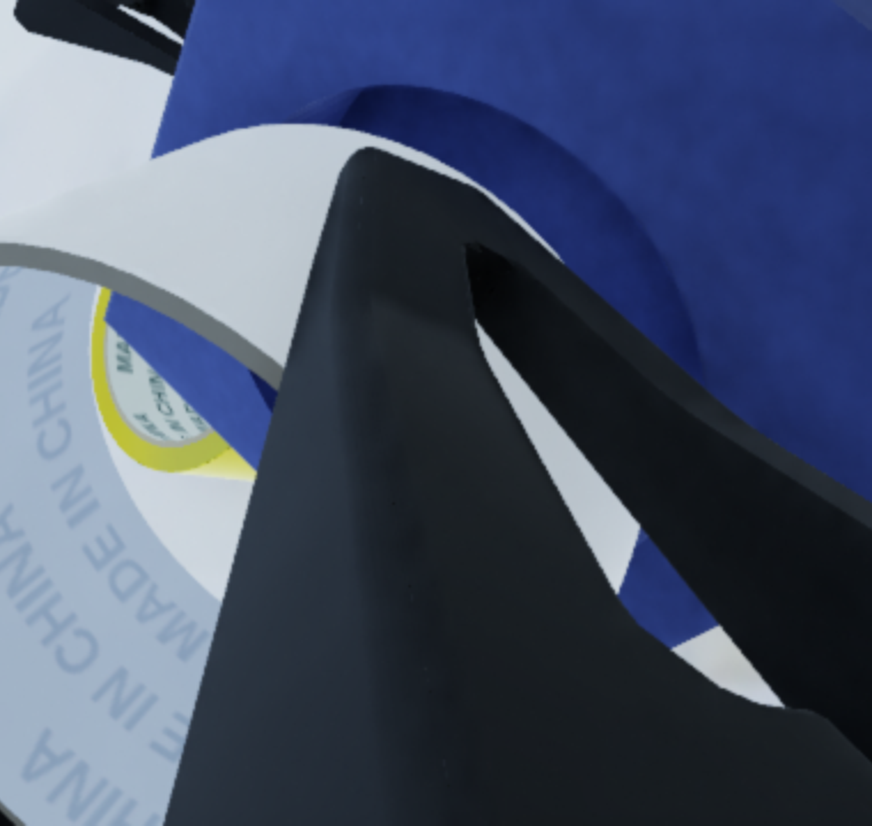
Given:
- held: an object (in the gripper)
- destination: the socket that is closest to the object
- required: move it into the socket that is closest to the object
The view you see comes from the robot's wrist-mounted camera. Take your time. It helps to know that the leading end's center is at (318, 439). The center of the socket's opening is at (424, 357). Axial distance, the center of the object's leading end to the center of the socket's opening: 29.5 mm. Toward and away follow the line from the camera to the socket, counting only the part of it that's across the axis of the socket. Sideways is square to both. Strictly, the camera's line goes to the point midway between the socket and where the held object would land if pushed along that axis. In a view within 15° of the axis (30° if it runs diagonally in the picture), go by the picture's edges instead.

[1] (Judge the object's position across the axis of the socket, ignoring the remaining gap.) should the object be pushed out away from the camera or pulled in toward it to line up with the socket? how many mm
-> pushed out away from the camera, 5 mm
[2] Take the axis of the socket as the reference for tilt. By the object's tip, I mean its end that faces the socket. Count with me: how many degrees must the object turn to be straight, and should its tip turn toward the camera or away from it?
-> 14 degrees, toward the camera.
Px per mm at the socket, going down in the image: 6.5
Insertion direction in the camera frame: [0.64, -0.51, 0.58]
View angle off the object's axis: 40 degrees
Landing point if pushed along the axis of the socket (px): (438, 336)
